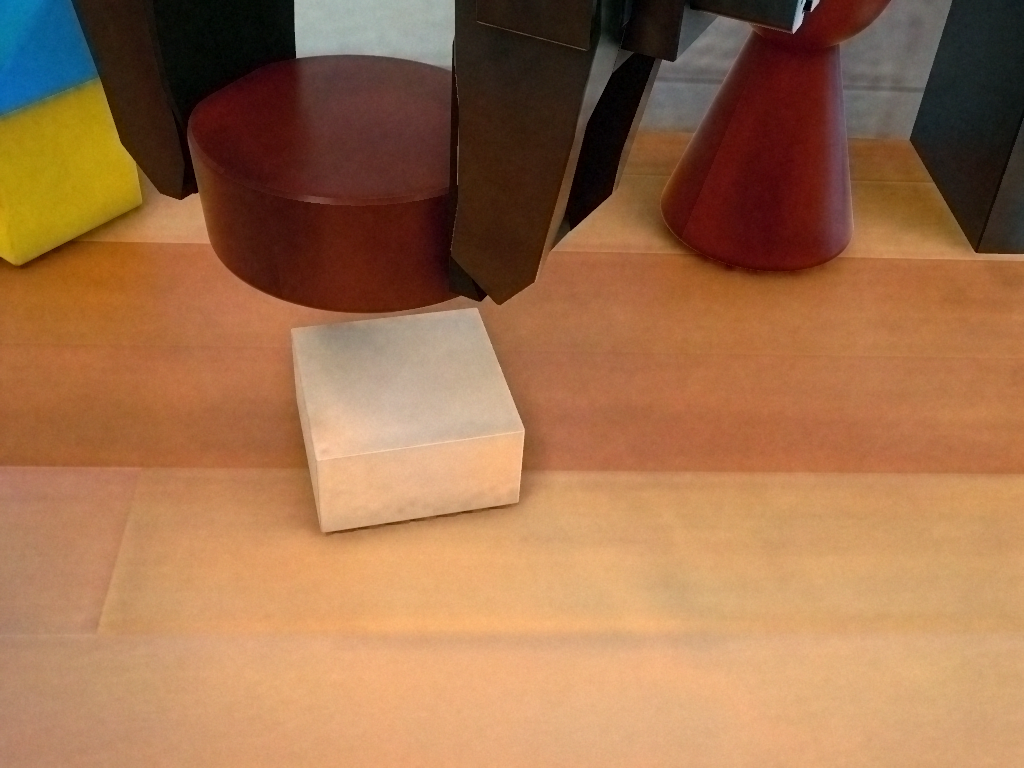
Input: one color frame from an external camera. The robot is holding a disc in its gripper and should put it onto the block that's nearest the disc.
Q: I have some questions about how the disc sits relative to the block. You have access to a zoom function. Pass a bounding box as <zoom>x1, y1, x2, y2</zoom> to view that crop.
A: <zoom>60, 0, 640, 580</zoom>
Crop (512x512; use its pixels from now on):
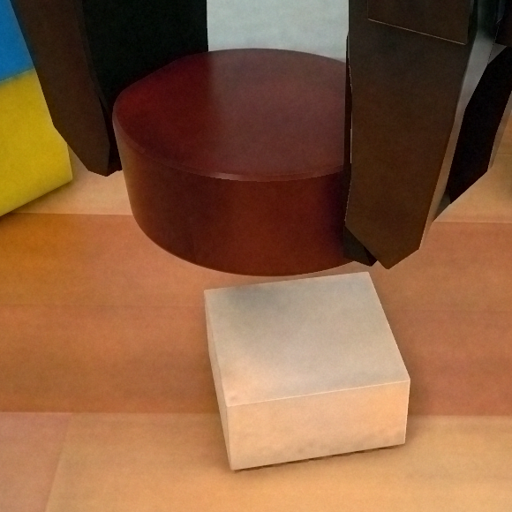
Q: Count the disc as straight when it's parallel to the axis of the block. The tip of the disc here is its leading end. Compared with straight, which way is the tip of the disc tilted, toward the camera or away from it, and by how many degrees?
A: Toward the camera, 2°
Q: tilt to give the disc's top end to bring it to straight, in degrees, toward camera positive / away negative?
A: +2°
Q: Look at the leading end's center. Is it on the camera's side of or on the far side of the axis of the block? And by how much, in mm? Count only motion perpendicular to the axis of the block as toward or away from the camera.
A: 0.3 mm to the camera's side
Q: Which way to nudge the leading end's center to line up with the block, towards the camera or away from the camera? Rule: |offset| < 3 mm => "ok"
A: ok
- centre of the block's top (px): (302, 332)
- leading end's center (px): (270, 202)
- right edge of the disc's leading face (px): (404, 203)
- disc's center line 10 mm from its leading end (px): (269, 142)
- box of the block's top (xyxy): [202, 269, 412, 406]
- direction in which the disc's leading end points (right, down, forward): [-0.07, 0.78, 0.62]
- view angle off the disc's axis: 59°
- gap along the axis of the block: 25.7 mm
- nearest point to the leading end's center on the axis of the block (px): (302, 201)
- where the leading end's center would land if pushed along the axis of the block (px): (274, 334)
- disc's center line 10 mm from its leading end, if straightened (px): (268, 143)
